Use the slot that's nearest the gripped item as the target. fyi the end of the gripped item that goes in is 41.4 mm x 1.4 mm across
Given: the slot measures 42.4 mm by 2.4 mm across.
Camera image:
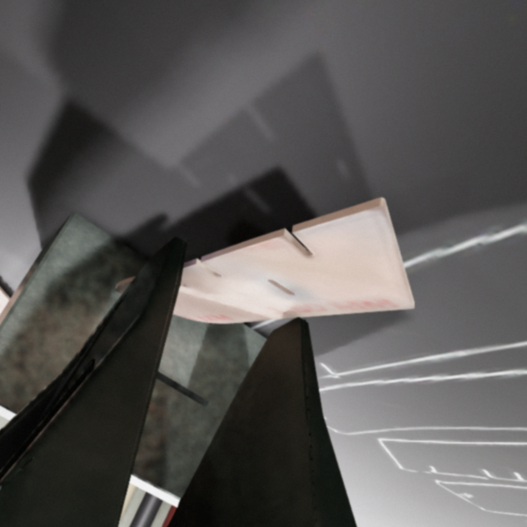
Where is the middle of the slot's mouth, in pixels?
(160, 376)

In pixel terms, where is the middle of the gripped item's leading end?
(159, 307)

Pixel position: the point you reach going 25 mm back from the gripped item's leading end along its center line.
(194, 299)

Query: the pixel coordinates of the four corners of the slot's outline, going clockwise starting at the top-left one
(111, 343), (208, 401), (206, 407), (108, 349)

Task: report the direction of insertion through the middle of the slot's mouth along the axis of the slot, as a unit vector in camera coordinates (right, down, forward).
[-0.44, 0.25, 0.86]

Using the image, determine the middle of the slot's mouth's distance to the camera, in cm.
18.3 cm

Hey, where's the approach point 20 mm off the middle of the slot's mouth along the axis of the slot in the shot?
(186, 373)

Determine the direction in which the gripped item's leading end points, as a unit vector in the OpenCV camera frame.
[-0.44, 0.19, 0.88]

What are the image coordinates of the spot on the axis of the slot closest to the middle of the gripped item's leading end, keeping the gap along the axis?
(171, 375)

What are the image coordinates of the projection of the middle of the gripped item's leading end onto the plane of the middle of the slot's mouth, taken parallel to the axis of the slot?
(149, 311)

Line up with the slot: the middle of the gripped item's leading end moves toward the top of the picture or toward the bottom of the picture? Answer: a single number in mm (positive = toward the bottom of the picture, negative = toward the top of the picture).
23

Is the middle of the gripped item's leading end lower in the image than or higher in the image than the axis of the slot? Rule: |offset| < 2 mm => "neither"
Higher

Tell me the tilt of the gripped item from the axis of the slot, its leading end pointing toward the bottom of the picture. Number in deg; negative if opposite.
-4

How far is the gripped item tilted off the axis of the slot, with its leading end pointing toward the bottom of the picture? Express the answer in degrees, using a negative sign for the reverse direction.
-4

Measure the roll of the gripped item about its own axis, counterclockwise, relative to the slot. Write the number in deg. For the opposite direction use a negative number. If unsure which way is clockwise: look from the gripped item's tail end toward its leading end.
14

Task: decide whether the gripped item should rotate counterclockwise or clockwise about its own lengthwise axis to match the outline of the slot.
Clockwise

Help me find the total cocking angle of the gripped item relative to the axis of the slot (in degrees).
4
